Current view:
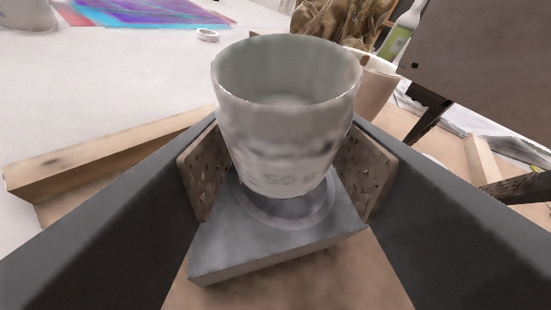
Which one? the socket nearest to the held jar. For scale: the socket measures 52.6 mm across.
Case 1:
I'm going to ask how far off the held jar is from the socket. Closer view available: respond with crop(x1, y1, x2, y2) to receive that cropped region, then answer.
crop(120, 10, 410, 300)
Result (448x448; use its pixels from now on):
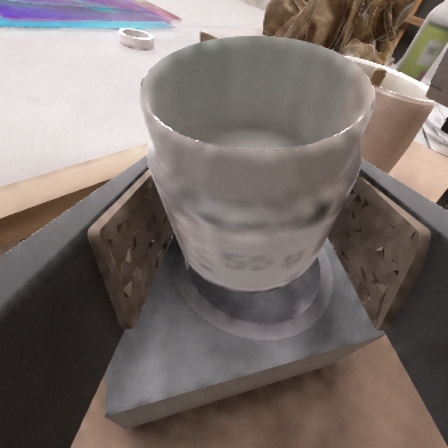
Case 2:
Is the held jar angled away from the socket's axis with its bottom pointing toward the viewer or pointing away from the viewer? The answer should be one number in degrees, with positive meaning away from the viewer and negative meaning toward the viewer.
+10.9
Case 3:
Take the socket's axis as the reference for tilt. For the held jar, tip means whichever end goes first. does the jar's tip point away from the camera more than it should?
yes
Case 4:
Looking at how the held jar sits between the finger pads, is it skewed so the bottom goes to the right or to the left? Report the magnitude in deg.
0.0°
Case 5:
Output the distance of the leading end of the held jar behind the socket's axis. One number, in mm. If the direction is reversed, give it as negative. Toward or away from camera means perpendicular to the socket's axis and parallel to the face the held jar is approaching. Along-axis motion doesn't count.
+2.5
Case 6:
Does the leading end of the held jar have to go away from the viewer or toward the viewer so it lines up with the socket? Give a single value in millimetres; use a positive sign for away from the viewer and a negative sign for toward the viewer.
-2.5
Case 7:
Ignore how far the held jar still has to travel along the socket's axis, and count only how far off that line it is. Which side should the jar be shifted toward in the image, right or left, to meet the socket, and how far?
Right, 5.7 mm
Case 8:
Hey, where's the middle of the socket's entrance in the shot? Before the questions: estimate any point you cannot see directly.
(255, 253)
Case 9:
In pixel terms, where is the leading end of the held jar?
(249, 226)
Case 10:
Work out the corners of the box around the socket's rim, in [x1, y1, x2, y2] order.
[184, 205, 320, 323]
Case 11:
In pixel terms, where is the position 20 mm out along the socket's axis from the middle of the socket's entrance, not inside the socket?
(270, 218)
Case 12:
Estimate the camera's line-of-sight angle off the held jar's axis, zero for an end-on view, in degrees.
35.1
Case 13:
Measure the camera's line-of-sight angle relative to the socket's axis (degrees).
38.9
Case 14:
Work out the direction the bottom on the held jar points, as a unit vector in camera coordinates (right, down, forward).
[0.01, 0.58, 0.81]
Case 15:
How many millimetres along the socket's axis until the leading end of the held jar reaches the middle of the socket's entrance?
10.1 mm
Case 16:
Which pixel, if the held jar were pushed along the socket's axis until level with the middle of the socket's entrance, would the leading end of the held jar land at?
(243, 243)
